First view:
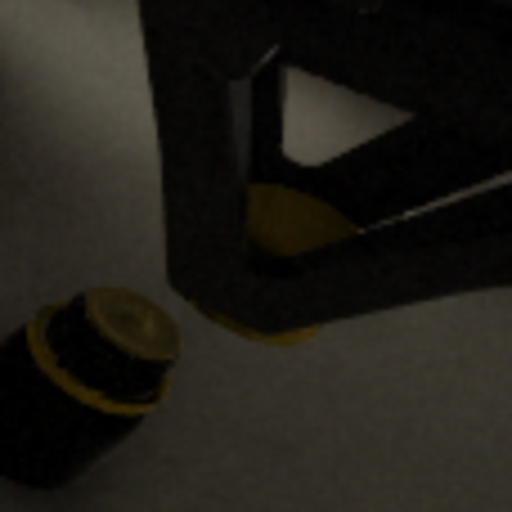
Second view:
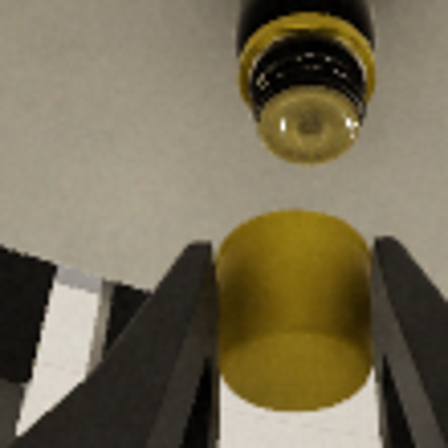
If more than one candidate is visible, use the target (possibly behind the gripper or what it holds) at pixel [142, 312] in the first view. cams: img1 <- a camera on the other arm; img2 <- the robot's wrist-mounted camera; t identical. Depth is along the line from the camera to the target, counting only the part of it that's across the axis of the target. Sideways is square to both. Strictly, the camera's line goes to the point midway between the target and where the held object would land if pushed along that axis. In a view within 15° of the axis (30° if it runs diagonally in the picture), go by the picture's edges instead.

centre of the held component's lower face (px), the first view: [239, 291]
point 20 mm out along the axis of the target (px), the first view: [203, 254]
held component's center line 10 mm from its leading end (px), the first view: [271, 257]
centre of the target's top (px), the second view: [309, 141]
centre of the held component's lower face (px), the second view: [294, 265]
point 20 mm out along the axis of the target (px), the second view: [314, 240]
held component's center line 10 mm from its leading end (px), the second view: [295, 320]
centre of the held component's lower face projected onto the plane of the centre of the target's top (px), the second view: [292, 173]
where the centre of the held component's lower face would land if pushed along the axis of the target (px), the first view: [179, 345]

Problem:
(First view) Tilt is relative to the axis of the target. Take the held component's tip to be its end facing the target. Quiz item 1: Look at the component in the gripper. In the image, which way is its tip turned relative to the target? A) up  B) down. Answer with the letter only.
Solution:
B

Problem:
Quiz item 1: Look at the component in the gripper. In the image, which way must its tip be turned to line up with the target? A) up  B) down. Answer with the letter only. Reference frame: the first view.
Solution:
A
